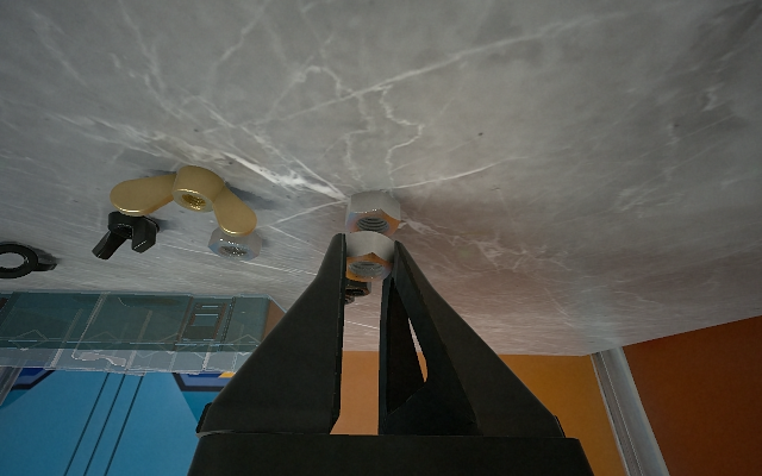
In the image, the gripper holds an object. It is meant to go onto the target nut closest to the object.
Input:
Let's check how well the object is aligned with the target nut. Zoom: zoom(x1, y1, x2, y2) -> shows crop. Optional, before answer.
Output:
zoom(300, 180, 420, 300)
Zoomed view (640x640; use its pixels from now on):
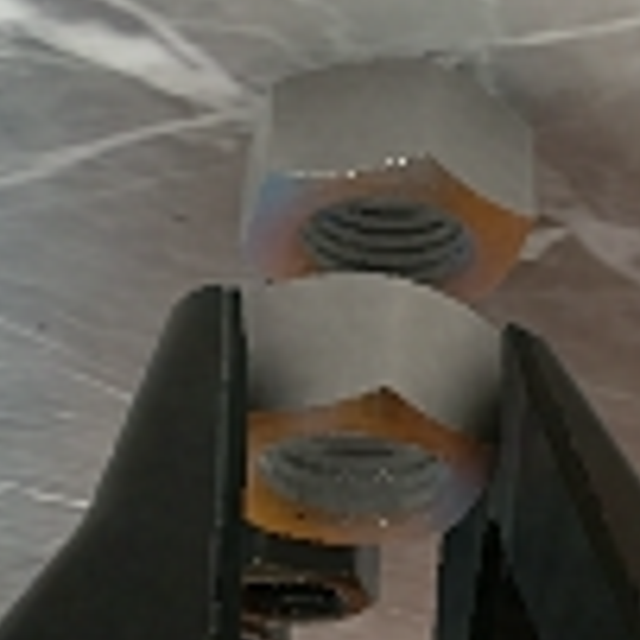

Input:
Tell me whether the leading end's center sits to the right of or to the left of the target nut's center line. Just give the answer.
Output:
Left

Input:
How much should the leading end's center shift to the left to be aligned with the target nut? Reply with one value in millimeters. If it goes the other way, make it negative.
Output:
-2.0

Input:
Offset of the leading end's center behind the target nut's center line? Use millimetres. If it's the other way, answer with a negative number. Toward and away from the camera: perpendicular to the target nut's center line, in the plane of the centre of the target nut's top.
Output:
-2.4

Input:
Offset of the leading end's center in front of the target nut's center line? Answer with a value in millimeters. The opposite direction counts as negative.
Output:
+2.4

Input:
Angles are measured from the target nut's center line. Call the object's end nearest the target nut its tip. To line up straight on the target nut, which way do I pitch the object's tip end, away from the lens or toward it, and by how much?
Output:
Toward the lens, 3.9°

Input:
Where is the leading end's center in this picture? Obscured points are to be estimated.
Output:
(355, 350)

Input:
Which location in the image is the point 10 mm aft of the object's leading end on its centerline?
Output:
(349, 459)

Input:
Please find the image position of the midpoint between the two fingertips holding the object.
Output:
(354, 365)

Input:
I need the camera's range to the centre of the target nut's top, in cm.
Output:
13.1 cm

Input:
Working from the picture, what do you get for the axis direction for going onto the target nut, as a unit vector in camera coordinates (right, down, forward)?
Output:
[0.01, -0.87, 0.49]

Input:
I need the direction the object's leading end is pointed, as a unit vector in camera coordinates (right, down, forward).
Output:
[0.02, -0.84, 0.55]

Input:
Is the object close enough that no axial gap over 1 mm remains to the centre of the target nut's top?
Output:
No

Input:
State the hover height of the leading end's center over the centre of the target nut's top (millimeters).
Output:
11.1

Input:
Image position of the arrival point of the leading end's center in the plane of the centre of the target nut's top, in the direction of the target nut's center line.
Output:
(360, 235)

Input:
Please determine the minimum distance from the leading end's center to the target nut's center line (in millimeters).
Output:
3.1
